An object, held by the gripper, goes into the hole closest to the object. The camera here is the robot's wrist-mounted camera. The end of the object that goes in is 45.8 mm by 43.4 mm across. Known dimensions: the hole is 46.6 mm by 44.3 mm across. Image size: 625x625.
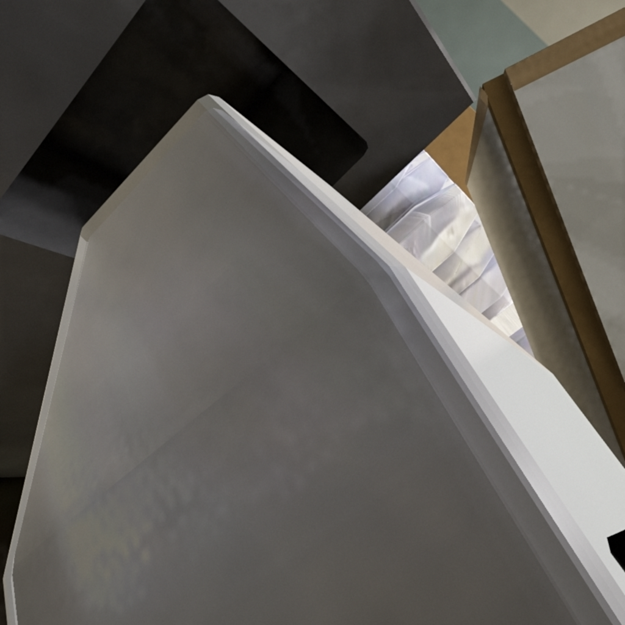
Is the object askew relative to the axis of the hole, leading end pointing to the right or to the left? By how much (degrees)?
3° right

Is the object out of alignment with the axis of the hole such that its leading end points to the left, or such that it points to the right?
Right

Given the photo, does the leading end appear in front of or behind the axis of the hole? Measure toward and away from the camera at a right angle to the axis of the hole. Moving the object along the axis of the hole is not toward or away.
Behind

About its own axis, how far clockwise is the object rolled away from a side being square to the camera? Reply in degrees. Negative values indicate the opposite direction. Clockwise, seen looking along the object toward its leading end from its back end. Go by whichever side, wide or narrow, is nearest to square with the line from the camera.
-28

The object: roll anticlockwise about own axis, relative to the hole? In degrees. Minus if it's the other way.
-1

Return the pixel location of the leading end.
(215, 211)

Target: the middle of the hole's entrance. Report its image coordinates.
(201, 182)

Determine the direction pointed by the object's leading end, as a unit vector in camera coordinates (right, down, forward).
[-0.39, -0.76, 0.51]

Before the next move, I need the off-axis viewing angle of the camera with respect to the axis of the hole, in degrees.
42

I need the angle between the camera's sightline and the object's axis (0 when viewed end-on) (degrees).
45

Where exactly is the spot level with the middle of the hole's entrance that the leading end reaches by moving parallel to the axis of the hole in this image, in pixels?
(202, 186)

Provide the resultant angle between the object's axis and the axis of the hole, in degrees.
3
